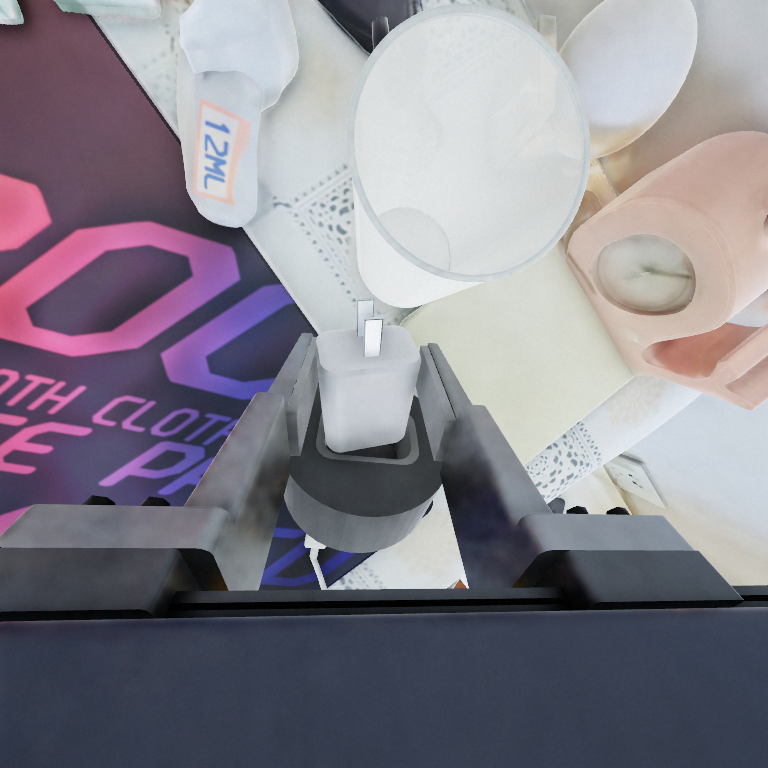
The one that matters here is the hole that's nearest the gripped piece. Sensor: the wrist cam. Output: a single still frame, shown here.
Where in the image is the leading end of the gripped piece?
(363, 428)
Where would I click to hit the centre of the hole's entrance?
(369, 431)
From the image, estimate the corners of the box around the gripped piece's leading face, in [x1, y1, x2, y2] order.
[324, 406, 402, 453]
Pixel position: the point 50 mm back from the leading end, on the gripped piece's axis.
(367, 353)
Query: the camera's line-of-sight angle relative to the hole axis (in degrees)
41°
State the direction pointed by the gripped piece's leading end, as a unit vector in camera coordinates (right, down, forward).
[-0.08, 0.70, 0.71]
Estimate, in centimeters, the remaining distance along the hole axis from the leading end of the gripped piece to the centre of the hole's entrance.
0.31 cm
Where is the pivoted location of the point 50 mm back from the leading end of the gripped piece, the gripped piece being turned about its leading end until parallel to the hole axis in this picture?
(381, 348)
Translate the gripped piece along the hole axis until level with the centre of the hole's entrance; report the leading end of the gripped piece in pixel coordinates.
(362, 432)
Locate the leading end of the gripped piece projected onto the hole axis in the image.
(370, 428)
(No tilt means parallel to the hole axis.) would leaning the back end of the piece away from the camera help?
yes
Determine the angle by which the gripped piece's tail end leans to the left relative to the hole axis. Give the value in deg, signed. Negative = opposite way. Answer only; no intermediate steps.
5
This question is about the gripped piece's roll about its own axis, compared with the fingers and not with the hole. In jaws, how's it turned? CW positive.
-13°
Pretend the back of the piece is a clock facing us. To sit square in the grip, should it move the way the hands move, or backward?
It should move the way the hands move, 13°.
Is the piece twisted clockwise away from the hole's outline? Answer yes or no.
No
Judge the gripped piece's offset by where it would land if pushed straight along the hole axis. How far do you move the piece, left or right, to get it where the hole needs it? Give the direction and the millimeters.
3.2 mm right
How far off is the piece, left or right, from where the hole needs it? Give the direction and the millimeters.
3.2 mm left
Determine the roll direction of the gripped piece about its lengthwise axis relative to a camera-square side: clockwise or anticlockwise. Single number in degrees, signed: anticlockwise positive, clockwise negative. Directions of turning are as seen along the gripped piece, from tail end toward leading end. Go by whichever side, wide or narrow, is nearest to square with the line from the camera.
14
